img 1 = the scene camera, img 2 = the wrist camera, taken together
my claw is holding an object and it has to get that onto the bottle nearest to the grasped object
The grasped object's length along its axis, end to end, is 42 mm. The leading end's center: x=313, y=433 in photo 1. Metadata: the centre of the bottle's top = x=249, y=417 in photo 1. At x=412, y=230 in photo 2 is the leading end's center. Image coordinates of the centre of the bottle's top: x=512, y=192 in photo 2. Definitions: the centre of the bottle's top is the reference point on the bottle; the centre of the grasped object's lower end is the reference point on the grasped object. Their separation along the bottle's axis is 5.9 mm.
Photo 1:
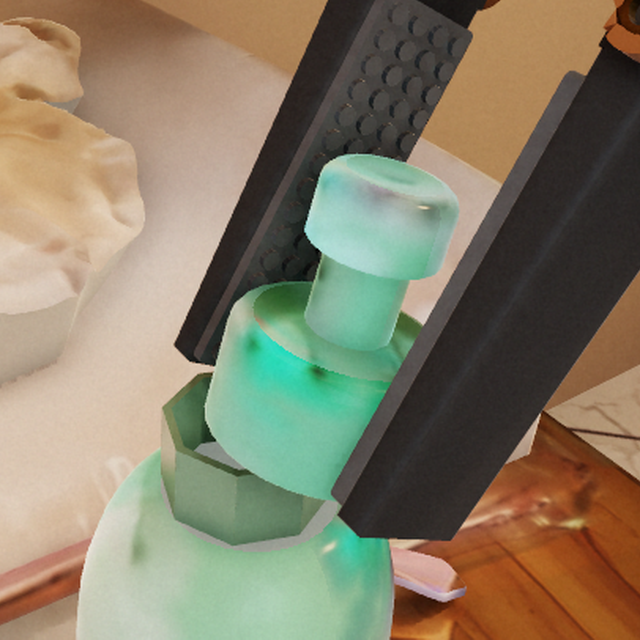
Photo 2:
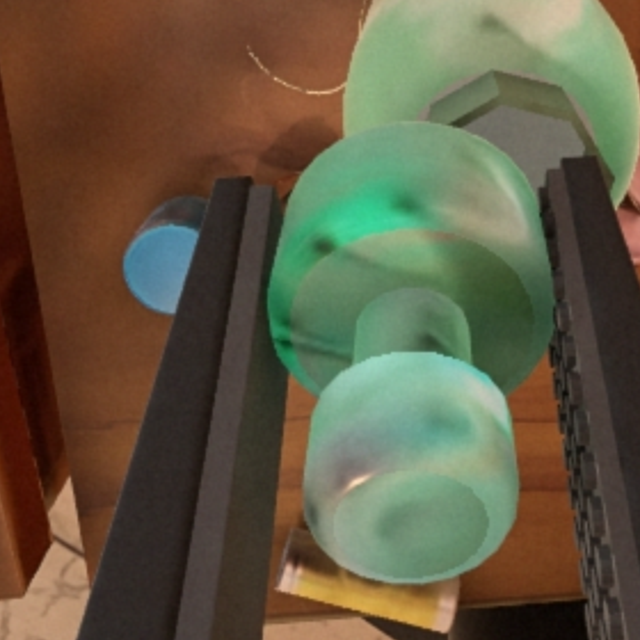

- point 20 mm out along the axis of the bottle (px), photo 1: x=255, y=313
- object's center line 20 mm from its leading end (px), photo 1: x=350, y=317
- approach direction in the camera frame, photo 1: [-0.06, 0.86, 0.51]
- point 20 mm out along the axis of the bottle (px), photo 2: x=530, y=256
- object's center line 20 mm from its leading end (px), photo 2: x=412, y=341
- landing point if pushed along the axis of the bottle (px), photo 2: x=413, y=213
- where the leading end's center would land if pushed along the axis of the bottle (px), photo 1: x=310, y=463

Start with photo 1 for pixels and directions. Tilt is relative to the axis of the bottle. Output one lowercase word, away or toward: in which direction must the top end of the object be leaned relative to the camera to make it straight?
toward

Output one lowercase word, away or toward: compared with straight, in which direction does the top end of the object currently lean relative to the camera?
away

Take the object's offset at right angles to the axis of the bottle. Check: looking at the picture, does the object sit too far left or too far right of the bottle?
Too far right

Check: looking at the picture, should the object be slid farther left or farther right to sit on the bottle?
Farther left

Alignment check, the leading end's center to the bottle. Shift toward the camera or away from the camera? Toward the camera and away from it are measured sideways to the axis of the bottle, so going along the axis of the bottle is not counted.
away

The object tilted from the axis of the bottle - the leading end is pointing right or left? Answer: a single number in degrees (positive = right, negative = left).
-10
